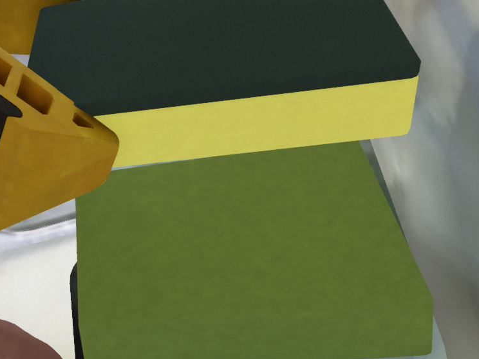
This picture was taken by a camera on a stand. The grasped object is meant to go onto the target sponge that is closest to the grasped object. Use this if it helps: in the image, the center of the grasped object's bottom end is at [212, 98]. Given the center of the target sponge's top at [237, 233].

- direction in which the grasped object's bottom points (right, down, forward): [0.17, 0.81, 0.57]
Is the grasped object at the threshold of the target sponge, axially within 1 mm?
no
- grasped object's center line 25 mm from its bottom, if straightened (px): [207, 28]
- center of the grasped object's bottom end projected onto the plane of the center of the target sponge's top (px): [219, 213]
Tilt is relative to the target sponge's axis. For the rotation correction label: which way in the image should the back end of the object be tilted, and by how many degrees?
Right, 6.6°
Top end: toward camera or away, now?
away
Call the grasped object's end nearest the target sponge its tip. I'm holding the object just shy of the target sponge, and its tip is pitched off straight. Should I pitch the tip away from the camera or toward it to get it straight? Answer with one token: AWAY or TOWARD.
AWAY
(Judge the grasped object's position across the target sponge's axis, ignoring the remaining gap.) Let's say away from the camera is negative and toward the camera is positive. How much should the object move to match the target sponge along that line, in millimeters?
+9.4 mm
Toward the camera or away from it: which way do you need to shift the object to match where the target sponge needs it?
Toward
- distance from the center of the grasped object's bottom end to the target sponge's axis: 11.0 mm
